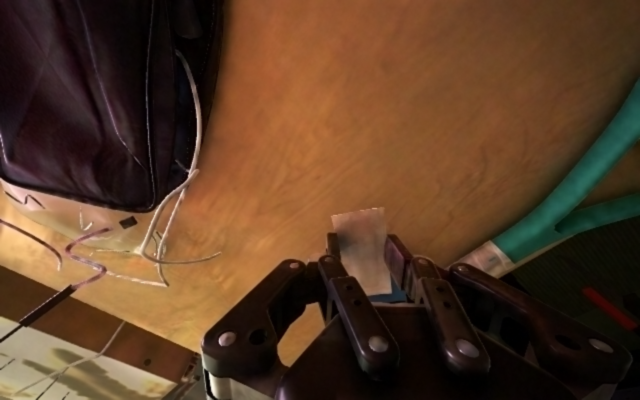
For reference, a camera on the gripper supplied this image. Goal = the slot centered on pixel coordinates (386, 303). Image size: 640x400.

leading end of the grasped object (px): x=371, y=295
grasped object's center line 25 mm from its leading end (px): x=368, y=277
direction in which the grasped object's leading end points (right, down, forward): [0.22, 0.82, 0.53]
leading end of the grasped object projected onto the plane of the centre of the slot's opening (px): x=374, y=305
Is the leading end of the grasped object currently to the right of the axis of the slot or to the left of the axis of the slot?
left
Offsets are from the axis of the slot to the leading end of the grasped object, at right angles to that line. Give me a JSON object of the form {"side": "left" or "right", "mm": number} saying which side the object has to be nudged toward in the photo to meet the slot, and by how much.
{"side": "right", "mm": 11}
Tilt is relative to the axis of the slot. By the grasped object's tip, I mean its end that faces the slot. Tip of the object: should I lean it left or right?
Right.
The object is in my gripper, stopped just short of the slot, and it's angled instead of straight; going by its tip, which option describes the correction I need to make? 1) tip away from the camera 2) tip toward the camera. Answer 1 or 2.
2
